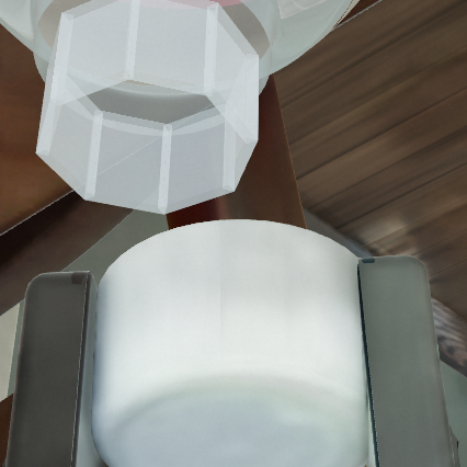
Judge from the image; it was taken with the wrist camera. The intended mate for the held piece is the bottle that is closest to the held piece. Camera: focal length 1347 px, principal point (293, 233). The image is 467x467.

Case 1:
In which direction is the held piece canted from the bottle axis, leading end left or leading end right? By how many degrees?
Left, 2 degrees

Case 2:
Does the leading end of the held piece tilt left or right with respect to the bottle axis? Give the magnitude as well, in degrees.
Left, 2 degrees

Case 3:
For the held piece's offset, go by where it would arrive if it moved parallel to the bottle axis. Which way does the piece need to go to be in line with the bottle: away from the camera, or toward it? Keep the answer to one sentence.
It needs to go toward the camera.

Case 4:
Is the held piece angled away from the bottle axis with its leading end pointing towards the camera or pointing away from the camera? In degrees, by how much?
Away, 1 degree

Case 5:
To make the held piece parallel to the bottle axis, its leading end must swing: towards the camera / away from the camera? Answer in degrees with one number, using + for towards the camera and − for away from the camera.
1

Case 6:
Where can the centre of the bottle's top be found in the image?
(145, 147)

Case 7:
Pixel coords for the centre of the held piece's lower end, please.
(237, 304)

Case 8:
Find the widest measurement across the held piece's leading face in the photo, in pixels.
282 px

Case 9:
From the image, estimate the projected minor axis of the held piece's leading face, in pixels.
160 px

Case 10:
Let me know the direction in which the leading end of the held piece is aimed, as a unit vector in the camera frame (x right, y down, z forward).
[-0.03, -0.79, 0.61]

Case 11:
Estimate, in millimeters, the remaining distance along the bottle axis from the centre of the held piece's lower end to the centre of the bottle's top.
17.4 mm

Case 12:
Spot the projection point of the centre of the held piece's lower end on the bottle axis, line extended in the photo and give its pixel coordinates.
(135, 276)

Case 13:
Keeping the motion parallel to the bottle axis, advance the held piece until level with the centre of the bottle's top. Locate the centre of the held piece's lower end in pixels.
(240, 176)

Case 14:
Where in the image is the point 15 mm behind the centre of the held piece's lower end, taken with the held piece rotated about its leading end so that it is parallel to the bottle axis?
(234, 430)

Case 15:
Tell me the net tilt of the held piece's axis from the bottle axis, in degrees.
2 degrees
